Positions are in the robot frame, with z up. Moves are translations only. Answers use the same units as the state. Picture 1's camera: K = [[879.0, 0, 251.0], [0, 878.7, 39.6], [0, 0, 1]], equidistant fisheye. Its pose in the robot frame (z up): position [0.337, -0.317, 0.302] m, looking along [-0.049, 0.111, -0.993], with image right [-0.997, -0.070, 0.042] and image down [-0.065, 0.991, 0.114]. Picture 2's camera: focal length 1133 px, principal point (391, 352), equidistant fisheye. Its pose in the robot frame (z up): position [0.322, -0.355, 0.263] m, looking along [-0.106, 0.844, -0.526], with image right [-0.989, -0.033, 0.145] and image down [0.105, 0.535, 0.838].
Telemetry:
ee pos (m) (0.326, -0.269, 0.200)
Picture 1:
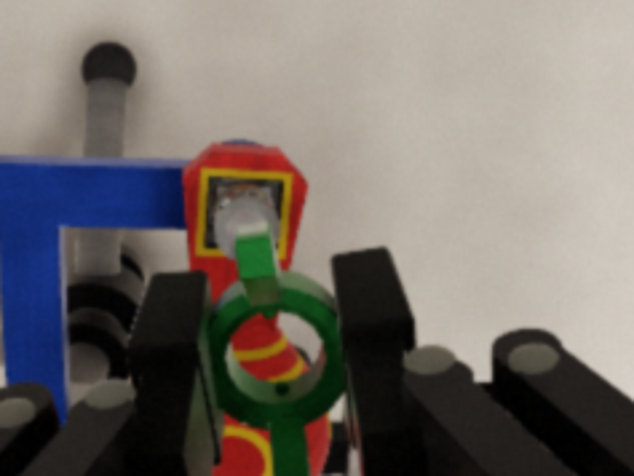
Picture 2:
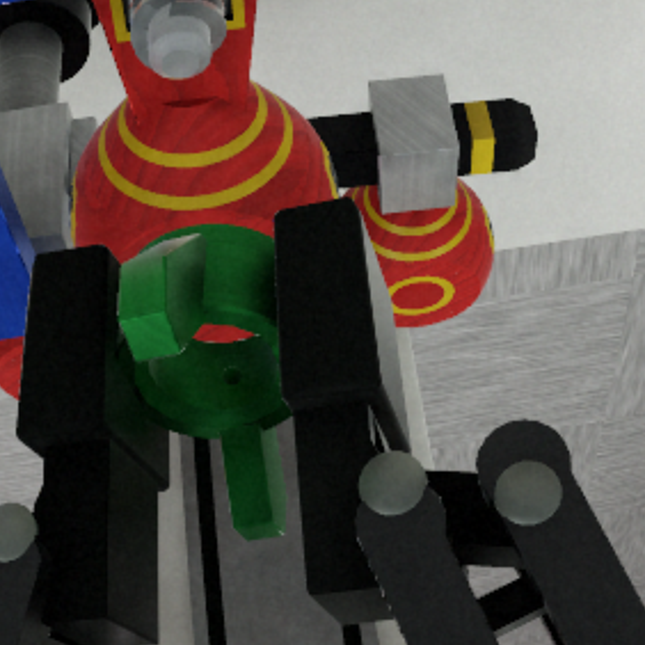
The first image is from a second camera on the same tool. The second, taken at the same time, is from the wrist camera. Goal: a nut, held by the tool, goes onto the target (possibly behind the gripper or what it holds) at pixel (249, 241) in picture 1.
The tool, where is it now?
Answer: (0.326, -0.269, 0.200)

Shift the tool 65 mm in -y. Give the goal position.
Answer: (0.326, -0.334, 0.200)
